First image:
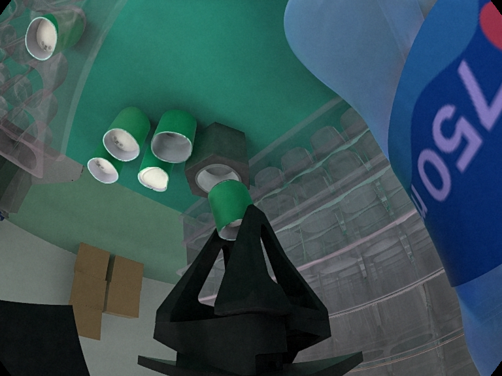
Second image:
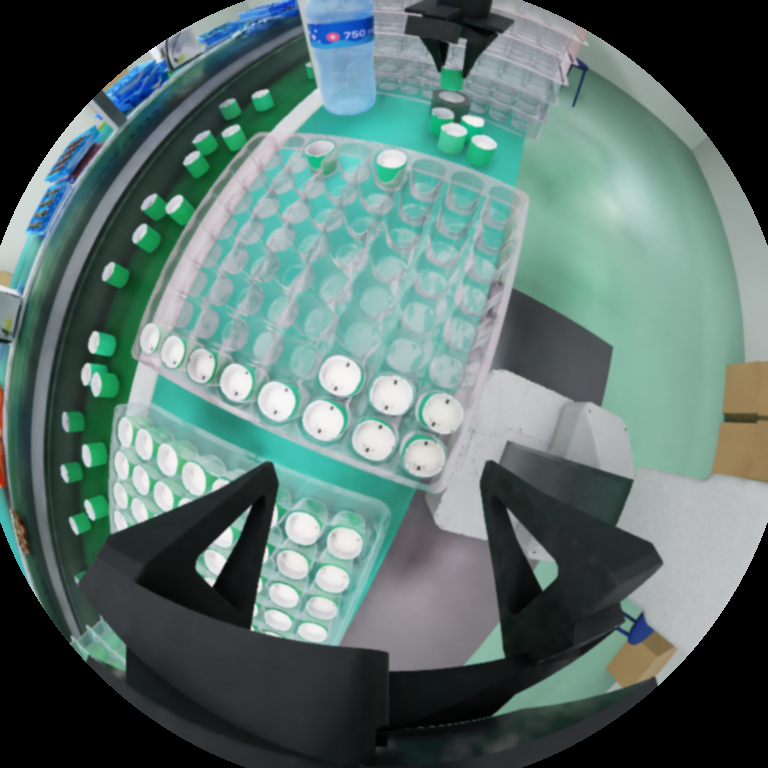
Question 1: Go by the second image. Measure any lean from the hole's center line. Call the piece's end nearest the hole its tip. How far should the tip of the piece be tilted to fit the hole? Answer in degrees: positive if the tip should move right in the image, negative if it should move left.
-5°
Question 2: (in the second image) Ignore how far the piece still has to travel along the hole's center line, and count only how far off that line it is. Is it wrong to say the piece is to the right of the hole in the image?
Yes
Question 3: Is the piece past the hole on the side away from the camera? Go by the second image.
Yes
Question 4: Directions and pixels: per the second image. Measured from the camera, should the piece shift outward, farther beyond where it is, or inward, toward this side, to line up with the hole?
Inward
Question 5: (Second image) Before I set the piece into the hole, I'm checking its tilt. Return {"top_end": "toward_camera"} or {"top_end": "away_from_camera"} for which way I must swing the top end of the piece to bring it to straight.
{"top_end": "toward_camera"}
